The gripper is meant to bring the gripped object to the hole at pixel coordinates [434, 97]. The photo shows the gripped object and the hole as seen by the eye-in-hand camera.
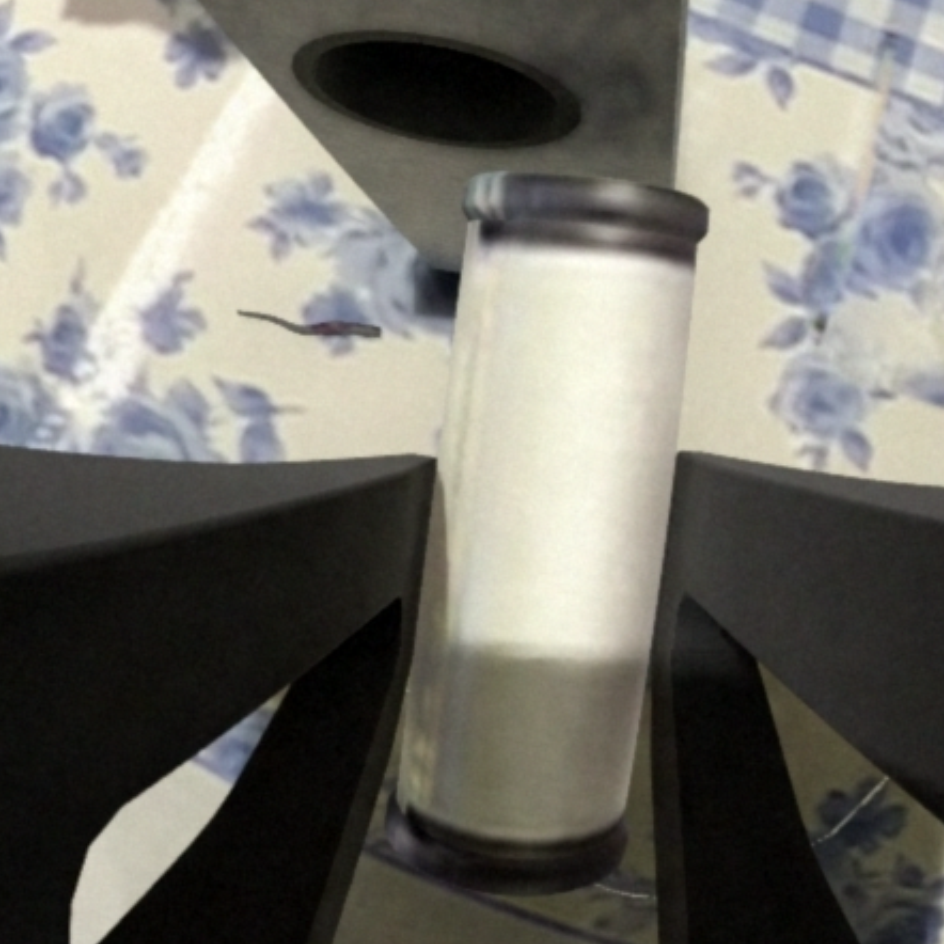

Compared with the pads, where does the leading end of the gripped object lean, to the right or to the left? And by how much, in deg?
0 degrees
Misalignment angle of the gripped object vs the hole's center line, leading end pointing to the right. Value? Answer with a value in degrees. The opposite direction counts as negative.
-2
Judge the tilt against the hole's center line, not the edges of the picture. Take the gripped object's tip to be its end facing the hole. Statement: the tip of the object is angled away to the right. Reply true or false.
false
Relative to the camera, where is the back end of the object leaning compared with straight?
Away from the camera
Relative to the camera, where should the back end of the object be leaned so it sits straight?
Toward the camera
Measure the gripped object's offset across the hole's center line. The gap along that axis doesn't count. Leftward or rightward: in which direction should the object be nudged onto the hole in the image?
Leftward
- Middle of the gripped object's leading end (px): (587, 193)
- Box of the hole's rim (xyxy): [312, 41, 559, 142]
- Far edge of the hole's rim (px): (437, 138)
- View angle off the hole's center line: 69 degrees
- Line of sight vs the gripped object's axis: 82 degrees
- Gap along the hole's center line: 6.2 mm
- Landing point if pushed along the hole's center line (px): (596, 125)
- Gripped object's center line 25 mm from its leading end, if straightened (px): (548, 491)
